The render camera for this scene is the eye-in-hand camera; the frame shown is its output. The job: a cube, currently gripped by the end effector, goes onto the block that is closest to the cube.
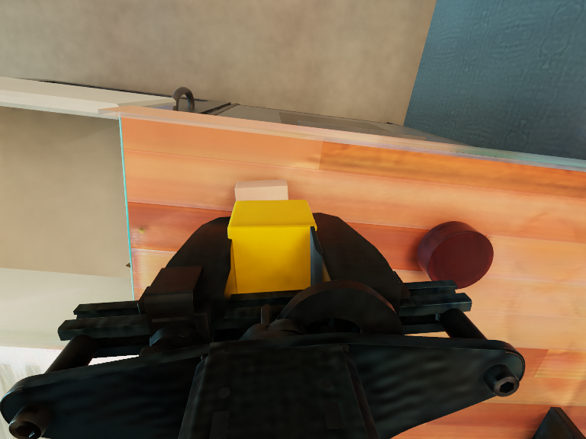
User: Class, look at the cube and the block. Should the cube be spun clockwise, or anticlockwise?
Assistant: anticlockwise
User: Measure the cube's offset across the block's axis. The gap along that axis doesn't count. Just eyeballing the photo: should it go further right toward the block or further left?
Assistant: It should go further left.
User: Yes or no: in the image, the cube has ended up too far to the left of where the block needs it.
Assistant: No
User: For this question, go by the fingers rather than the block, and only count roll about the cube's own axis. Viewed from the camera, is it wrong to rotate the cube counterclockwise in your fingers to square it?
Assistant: No
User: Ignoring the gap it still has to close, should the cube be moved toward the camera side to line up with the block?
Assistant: No
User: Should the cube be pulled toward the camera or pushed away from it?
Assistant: pushed
